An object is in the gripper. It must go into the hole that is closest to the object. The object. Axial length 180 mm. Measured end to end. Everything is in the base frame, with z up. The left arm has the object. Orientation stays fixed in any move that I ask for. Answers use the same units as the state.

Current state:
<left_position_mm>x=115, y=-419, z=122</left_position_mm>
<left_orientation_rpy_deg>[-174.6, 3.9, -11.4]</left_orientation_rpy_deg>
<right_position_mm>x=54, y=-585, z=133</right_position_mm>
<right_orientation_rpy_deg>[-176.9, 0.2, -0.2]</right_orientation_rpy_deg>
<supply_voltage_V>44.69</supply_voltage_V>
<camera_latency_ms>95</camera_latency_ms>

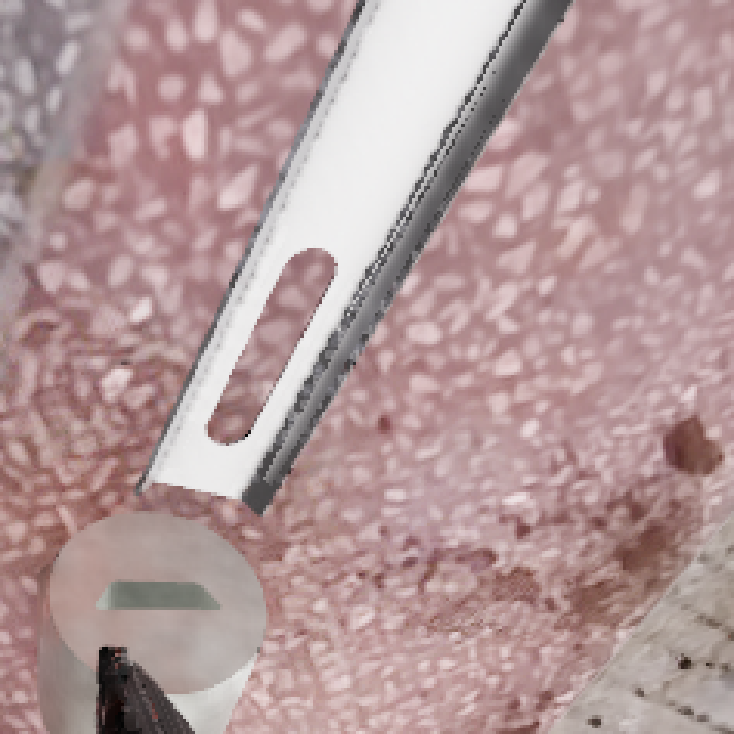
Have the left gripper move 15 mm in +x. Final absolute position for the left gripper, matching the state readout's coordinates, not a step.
x=130, y=-419, z=122

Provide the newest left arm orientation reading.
[-174.6, 3.9, -11.4]
